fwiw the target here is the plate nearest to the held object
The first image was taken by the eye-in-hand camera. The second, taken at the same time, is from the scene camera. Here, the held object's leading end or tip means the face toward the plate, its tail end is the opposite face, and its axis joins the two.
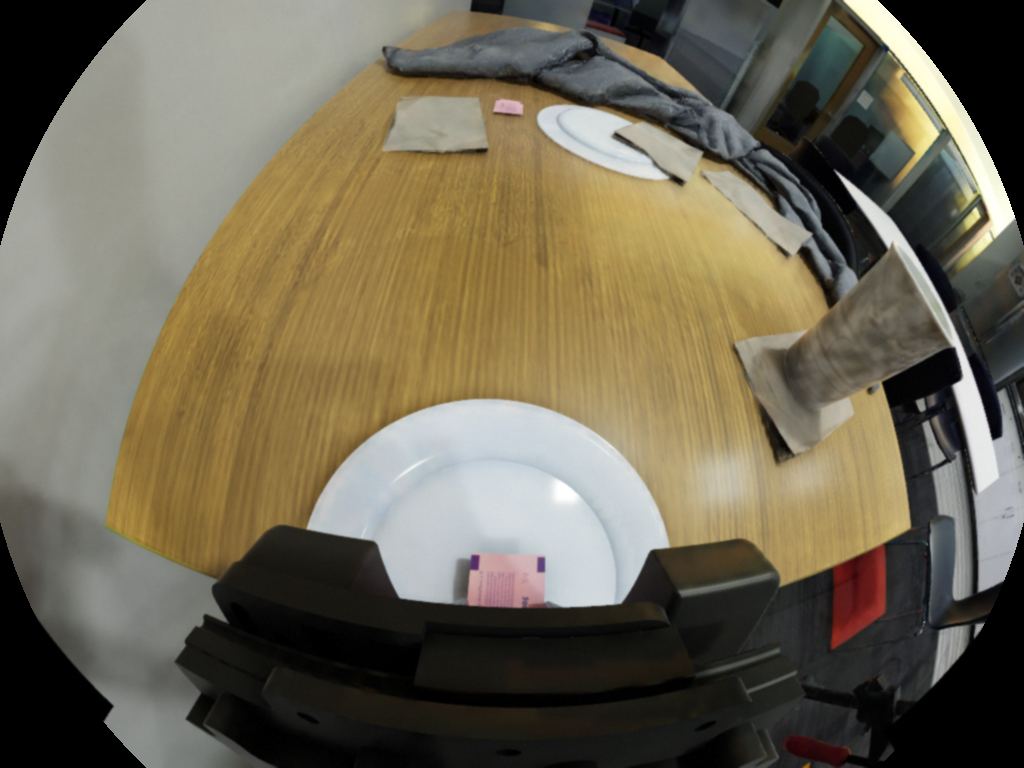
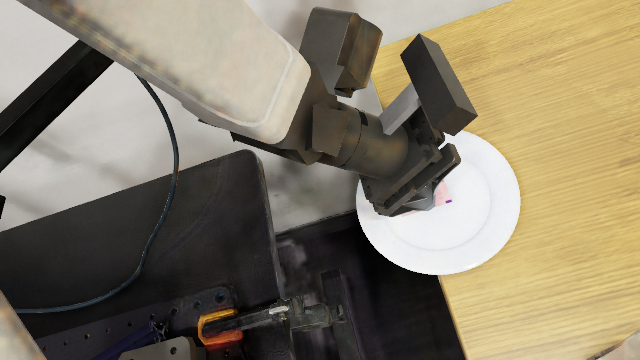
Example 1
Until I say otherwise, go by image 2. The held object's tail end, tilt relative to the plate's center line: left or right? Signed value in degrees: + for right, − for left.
-3
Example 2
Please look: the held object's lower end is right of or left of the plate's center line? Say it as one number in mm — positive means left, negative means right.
13.4
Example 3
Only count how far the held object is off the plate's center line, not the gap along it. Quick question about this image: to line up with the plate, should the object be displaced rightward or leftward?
It should be displaced rightward.
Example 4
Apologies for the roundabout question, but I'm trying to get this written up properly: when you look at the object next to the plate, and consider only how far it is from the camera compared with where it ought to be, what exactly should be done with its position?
Move it farther from the camera
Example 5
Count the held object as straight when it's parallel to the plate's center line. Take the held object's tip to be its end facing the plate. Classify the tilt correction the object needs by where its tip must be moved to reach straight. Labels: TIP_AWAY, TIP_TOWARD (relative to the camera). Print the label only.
TIP_AWAY
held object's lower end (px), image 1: (505, 619)
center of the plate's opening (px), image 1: (498, 586)
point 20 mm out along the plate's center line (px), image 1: (505, 591)
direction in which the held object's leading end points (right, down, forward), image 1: [-0.02, 0.42, 0.91]
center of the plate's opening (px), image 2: (434, 195)
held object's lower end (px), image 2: (422, 198)
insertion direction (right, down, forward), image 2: [0.26, 0.39, 0.88]
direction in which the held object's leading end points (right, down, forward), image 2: [0.30, 0.52, 0.80]
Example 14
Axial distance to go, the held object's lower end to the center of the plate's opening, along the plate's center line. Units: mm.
Can't tell exactly from this far: probably 0 to 17 mm. A closer look would help.
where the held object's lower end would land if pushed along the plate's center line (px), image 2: (423, 200)
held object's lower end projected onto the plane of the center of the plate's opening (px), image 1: (502, 615)
